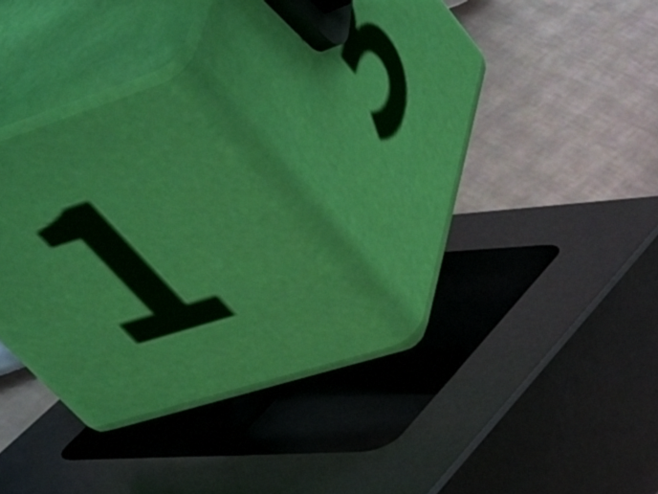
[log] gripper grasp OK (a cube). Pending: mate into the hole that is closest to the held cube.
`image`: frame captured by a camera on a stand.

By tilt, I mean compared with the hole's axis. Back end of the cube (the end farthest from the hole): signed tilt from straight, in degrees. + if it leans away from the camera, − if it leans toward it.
-14°
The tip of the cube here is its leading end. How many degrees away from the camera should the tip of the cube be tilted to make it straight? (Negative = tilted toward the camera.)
-14°
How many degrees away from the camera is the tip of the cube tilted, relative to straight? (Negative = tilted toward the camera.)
14°
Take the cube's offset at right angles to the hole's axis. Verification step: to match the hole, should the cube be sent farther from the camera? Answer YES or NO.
YES
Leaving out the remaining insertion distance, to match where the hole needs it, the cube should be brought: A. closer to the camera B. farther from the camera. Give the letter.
B
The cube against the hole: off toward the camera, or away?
toward the camera
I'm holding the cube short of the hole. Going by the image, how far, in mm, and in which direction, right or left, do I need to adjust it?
3.6 mm, left
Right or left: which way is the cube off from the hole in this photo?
It's off to the right.
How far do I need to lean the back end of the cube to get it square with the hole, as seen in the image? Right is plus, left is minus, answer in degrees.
17°
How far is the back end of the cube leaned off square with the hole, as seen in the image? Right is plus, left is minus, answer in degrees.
-17°
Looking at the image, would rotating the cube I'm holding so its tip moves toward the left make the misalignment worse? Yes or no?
No
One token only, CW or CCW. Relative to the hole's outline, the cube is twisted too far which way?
CCW
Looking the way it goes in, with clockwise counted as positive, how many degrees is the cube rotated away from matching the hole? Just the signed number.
-9
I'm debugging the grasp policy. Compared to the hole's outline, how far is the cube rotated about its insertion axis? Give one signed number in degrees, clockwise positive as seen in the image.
-9°
